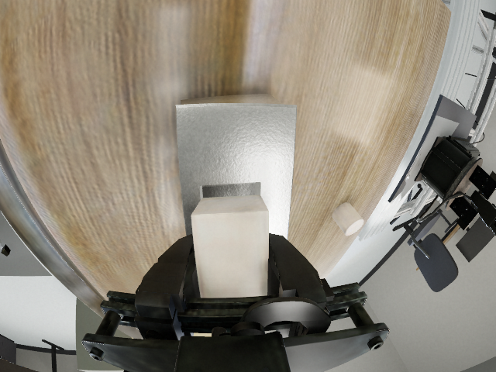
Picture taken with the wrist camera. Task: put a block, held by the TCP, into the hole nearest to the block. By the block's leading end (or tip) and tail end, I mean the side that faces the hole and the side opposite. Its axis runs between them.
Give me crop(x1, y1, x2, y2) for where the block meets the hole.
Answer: crop(120, 162, 330, 372)
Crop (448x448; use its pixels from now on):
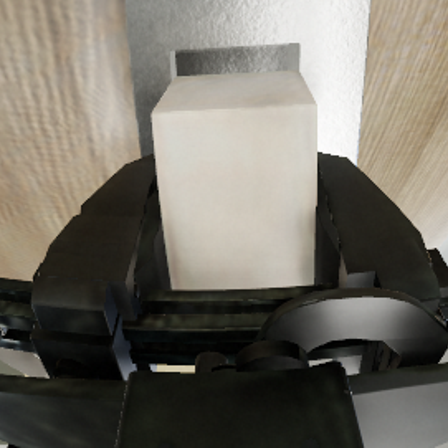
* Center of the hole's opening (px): (238, 160)
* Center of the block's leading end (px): (241, 191)
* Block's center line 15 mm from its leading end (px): (241, 219)
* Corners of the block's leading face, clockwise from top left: (174, 73), (300, 70), (300, 285), (193, 289)
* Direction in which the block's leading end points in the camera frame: [-0.05, -0.15, 0.99]
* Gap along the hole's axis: 7.2 mm
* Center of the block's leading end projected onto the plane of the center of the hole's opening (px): (239, 175)
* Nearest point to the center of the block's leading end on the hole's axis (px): (240, 176)
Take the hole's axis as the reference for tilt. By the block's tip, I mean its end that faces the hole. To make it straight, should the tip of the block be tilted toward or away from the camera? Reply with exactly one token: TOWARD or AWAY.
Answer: TOWARD
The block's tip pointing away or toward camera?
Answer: away
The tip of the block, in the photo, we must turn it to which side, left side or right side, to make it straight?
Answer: left
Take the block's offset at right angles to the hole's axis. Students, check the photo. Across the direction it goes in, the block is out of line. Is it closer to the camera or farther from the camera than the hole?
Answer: Farther
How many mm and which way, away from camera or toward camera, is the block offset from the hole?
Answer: 4.8 mm away from the camera.
